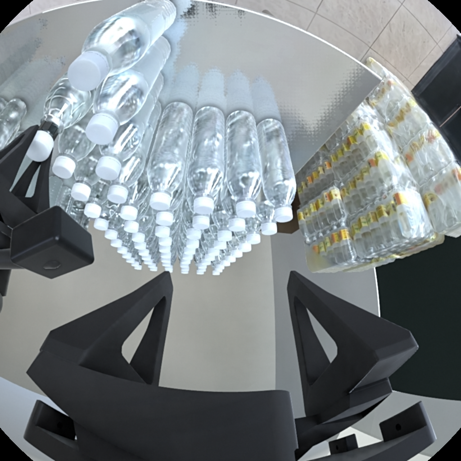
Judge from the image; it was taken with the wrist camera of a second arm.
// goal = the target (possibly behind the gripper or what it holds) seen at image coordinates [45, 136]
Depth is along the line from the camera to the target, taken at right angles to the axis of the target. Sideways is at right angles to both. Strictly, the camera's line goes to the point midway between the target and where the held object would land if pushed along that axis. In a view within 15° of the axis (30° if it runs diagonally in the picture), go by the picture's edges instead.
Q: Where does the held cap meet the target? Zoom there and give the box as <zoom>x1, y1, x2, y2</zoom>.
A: <zoom>0, 90, 100, 190</zoom>
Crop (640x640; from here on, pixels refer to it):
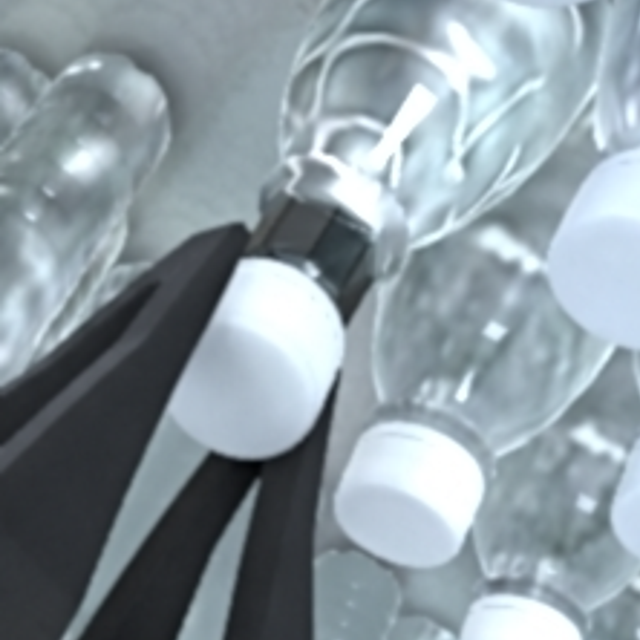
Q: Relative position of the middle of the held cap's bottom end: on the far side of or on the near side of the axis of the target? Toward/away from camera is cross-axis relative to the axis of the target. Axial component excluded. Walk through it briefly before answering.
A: Leading end at (266, 330), target at (289, 294)
Gap along the axis ≈ 6.6 mm
Pushed straight on, it lands at (284, 298)
Its miss has a component of 5.8 px to the far side
Scale that way ≈ 3.7 px/mm
Offset = 5.8 / 3.7 = 1.6 mm
Final answer: far side
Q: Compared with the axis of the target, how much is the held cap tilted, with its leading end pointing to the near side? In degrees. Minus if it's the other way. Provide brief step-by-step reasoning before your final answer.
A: Leading end at (266, 330)
10 mm back along its center line: (243, 374)
If it were straight, that would be at (238, 381)
The difference has a component of 7.4 px to the near side
At about 3.51 px/mm, that's 7.4 / 3.51 = 2.1 mm
Its tail end leans asin(2.1 / 10) = 12° that way, so its leading end points to the far side
Final answer: -12
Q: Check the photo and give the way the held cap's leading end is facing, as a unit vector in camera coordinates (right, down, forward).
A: [-0.21, -0.89, 0.41]
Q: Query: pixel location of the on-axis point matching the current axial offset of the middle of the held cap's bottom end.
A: (270, 326)
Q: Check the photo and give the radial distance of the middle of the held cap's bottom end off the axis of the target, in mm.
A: 1.6
